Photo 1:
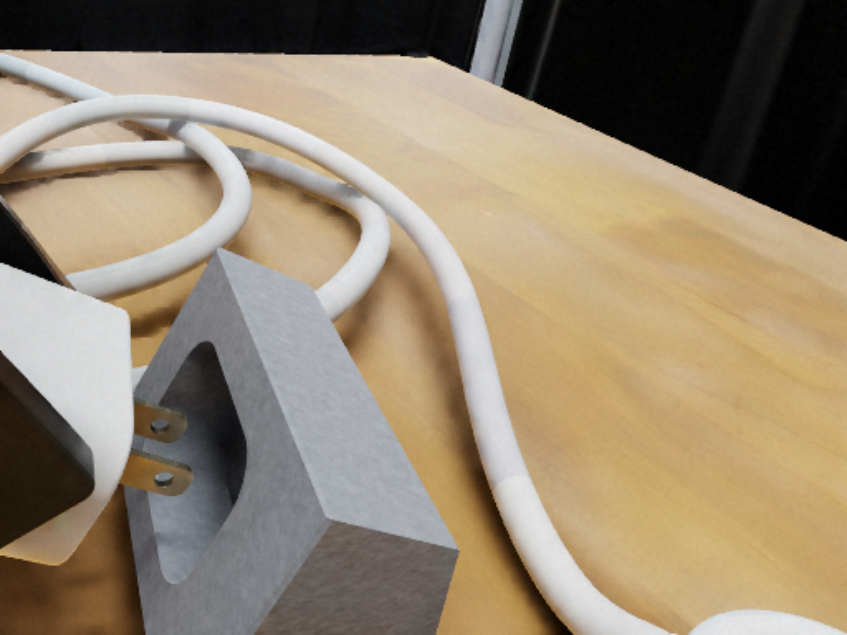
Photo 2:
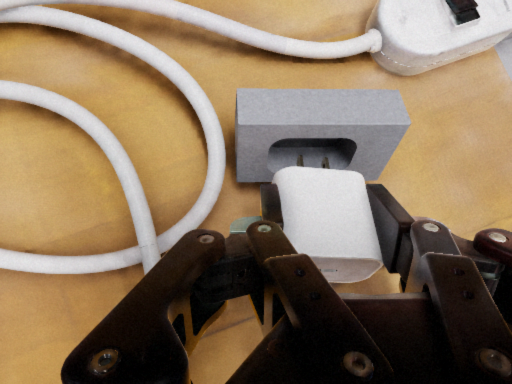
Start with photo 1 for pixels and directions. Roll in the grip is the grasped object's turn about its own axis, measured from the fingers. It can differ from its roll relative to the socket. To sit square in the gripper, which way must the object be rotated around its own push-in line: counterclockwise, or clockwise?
It must be rotated counterclockwise, by 8 degrees.
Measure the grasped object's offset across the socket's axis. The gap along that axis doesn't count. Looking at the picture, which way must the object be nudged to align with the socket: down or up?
Up
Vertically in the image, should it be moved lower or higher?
Higher
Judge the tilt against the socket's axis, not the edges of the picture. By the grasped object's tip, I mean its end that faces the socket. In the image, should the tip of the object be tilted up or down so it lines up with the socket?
up
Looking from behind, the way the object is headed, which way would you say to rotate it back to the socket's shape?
Counterclockwise.
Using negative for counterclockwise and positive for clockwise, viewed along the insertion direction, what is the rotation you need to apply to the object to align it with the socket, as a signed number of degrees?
-6°
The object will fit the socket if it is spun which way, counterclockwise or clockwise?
counterclockwise
